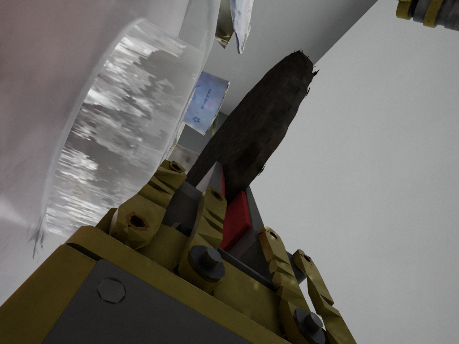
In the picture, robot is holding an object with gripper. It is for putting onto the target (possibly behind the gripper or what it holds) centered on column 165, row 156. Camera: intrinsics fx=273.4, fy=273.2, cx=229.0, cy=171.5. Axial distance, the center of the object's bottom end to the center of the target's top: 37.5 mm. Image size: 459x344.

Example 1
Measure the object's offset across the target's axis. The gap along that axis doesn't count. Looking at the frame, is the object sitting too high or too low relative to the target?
Too high
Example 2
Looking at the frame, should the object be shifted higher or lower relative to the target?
Lower
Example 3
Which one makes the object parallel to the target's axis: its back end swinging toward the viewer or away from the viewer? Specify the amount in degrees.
Away, 1°
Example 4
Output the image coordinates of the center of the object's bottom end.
(215, 147)
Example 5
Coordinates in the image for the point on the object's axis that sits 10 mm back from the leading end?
(223, 153)
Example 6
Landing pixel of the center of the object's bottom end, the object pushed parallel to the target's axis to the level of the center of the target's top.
(177, 129)
